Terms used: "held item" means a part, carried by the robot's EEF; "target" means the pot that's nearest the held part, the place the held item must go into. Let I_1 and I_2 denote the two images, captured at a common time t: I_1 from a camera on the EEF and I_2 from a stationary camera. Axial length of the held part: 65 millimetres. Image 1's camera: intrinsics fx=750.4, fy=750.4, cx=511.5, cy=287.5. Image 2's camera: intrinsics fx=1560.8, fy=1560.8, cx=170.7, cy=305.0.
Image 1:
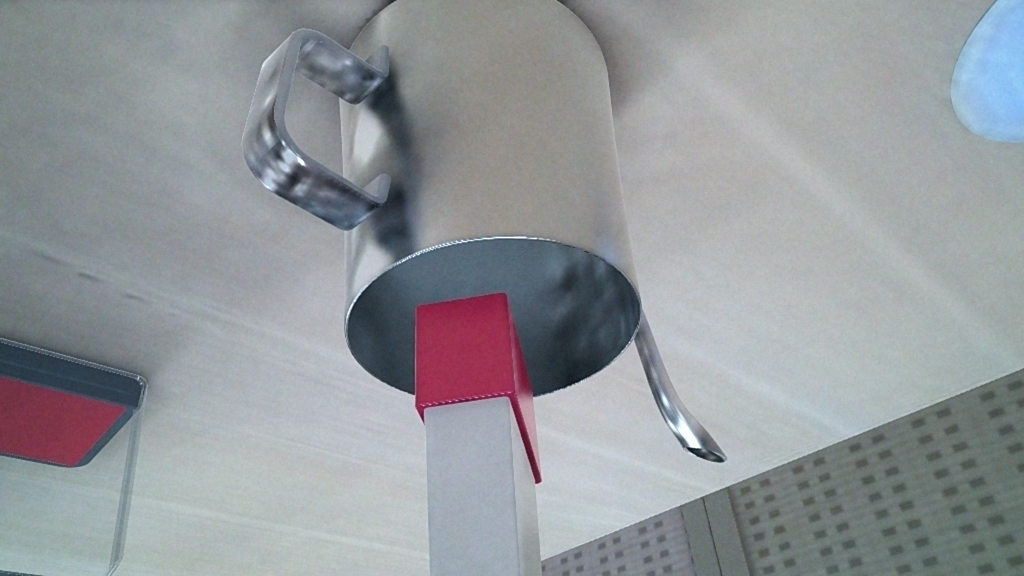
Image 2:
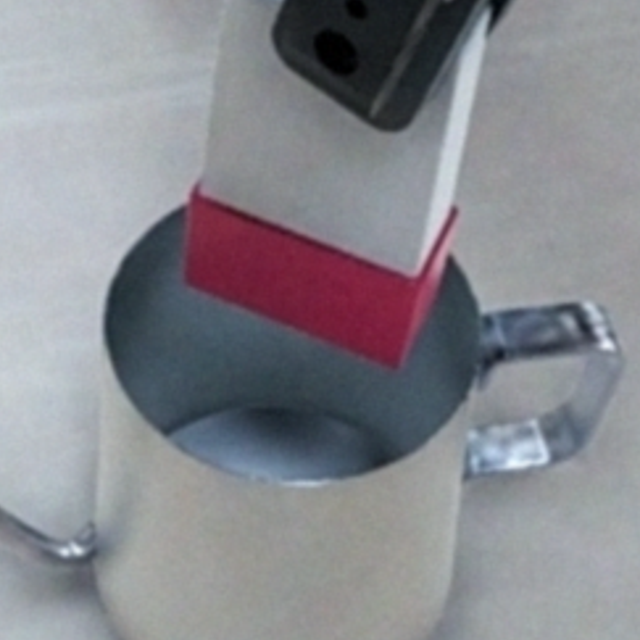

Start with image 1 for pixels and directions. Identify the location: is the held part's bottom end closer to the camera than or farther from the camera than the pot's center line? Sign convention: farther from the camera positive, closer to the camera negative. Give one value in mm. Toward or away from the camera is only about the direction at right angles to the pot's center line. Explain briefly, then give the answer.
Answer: Image 1: leading end at (479, 353), pot at (495, 332)
Image 2: leading end at (309, 289), pot at (291, 321)
Let g be the gap along the axis, d the offset away from image 1's camera, and s the offset to the right in image 1
s ≈ -3.7 mm
In image 1 it looks 4.1 mm out along the axis: 0.83 g + 0.55 d + 0.01 s = 4.1
In image 2 it looks 2.3 mm across the axis (right is positive): -0.89 d - 0.46 s = 2.3
Solving: g = 5.4 mm, d = -0.7 mm
=> -0.7
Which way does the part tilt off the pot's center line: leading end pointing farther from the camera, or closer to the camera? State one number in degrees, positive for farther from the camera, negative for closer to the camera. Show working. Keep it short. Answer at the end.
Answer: If it were straight, the part would be seen about 58° from end-on
It's seen about 56° from end-on
Its back end leans 58 - 56 = 2° closer to the camera, so its leading end points farther from the camera
=> +2
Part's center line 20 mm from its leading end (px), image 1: (483, 438)
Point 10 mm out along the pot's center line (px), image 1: (498, 372)
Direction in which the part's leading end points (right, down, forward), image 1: [-0.07, -0.77, 0.63]
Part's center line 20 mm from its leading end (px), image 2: (322, 210)
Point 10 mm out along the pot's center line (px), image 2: (295, 284)
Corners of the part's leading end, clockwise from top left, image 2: (226, 211), (436, 293), (397, 372), (181, 284)
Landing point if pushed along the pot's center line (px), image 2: (307, 308)
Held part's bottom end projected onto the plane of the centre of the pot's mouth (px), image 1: (477, 331)
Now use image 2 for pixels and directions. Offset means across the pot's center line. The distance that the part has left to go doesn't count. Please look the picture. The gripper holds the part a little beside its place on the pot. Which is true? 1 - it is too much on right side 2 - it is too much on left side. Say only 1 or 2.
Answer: 1
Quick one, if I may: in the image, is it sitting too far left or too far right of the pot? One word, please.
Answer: right
